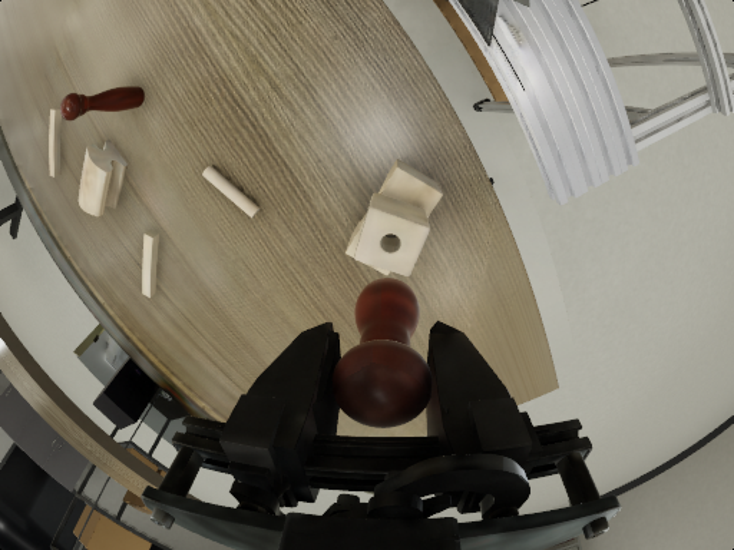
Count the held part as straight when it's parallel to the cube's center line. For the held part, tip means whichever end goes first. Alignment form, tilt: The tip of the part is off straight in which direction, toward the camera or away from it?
The tip is off straight by 6.3° away from the camera.
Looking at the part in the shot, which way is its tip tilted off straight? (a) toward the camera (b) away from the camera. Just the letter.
b
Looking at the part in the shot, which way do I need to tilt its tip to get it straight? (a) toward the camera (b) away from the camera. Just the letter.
a
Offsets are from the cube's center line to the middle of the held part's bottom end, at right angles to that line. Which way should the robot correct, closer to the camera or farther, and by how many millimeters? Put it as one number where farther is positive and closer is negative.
-10.9 mm
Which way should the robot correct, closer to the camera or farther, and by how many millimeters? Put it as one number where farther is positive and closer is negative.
-10.9 mm
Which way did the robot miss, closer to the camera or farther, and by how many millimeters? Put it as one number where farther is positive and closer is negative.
+10.9 mm
